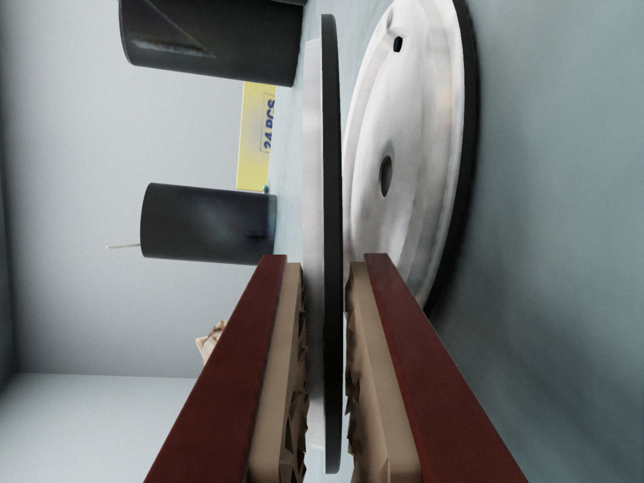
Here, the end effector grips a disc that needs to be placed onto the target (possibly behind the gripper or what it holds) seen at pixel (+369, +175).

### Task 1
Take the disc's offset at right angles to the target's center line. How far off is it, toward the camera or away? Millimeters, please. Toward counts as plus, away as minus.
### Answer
+16 mm
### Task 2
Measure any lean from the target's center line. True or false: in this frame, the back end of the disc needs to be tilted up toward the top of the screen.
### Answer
True
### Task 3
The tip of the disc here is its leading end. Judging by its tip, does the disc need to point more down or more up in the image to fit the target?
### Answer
down
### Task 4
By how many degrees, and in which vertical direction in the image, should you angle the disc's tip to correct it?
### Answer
6° down
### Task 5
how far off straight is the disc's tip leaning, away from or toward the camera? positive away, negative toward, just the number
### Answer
-9°
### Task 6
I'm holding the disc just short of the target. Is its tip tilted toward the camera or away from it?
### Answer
Toward the camera.
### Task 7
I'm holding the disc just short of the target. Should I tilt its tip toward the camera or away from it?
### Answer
Away from the camera.
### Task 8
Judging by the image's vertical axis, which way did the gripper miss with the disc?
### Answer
Down
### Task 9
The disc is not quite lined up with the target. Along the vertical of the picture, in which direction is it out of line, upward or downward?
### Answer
Downward
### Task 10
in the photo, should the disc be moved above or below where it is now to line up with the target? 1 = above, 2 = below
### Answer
1
